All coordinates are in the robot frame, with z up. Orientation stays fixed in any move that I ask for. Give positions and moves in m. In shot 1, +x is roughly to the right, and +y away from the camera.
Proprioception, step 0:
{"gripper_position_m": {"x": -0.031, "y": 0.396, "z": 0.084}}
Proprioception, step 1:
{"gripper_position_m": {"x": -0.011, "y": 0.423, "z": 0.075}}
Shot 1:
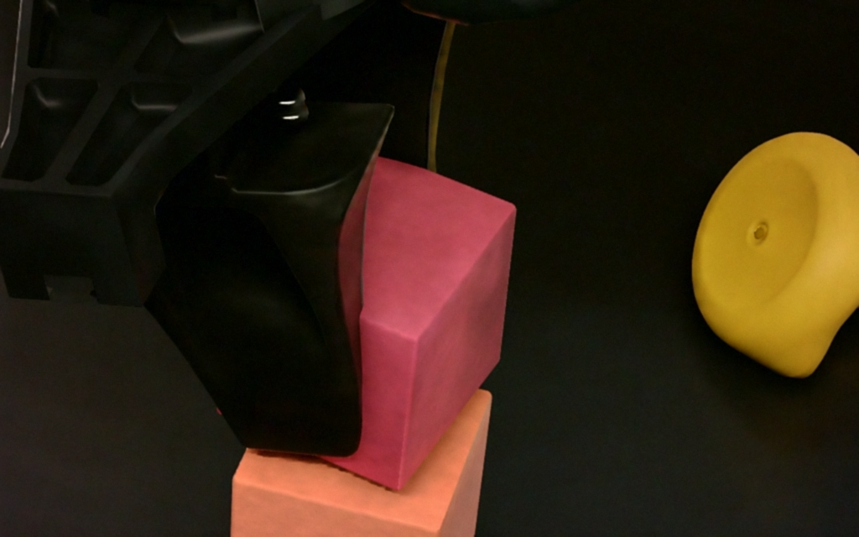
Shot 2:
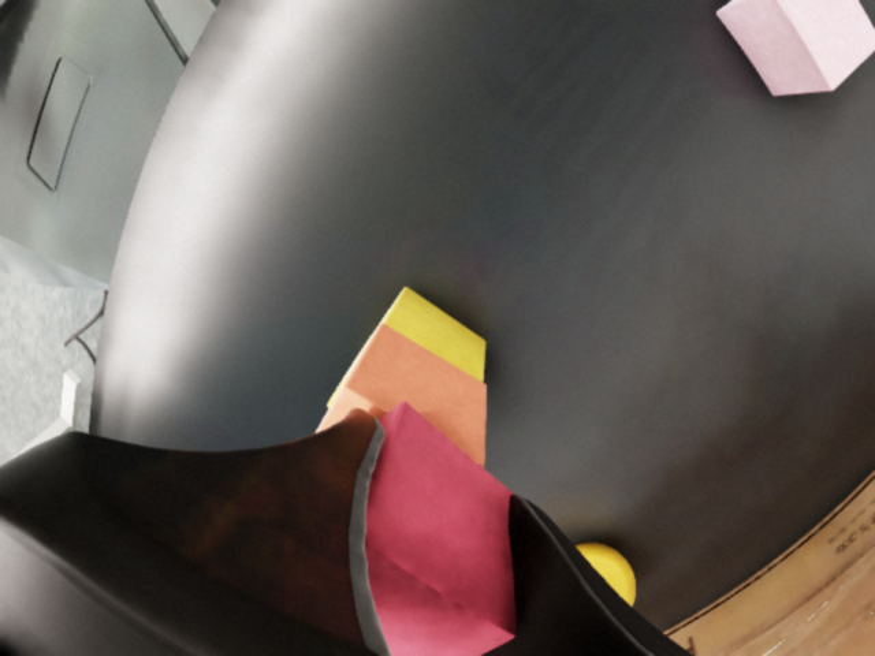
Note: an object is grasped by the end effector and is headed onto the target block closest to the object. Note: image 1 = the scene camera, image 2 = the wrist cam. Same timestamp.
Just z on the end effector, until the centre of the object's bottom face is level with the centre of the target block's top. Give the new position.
{"x": -0.011, "y": 0.423, "z": 0.072}
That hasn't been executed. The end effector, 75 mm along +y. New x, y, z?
{"x": -0.011, "y": 0.498, "z": 0.075}
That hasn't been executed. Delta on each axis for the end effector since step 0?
{"x": 0.020, "y": 0.027, "z": -0.009}
